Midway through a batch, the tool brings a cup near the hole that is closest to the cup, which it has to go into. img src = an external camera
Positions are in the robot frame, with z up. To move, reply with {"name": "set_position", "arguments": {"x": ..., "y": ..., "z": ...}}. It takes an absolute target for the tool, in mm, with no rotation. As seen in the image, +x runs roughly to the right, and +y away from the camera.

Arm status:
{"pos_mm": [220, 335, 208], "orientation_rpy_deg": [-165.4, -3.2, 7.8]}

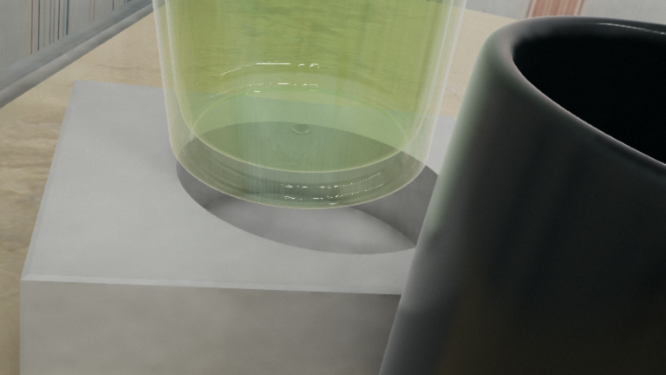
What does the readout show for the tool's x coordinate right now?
220 mm
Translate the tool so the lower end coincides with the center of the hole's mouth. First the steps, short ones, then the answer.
Now at [220, 335, 208]
Move by [6, -4, -7]
x: 220 + 6 = 226
y: 335 - 4 = 331
z: 208 - 7 = 201
Answer: {"name": "set_position", "arguments": {"x": 226, "y": 331, "z": 201}}
